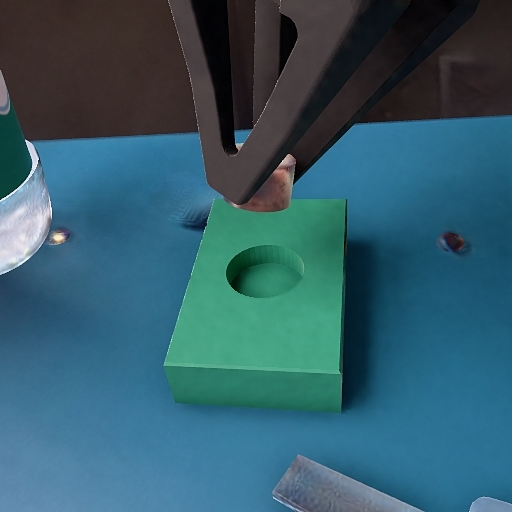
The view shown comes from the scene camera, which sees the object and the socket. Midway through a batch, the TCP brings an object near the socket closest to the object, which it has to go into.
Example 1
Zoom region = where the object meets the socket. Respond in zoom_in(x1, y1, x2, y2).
zoom_in(170, 160, 370, 360)
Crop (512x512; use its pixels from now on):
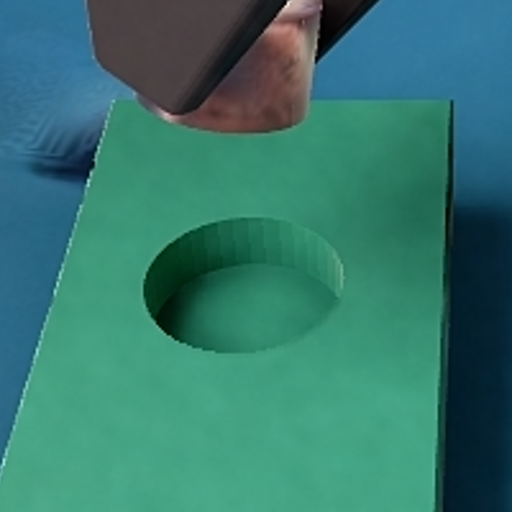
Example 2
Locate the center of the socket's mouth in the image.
[243, 281]
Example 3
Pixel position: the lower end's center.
[221, 101]
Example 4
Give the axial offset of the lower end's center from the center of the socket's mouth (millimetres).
30 mm
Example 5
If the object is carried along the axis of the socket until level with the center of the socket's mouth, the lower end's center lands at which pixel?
[242, 279]
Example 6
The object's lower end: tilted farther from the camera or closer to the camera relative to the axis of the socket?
Closer
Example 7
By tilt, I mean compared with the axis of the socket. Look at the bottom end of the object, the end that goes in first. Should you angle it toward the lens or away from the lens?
away
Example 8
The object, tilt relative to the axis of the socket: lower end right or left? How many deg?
Left, 13.1°
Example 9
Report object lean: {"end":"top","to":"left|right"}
{"end":"top","to":"right"}
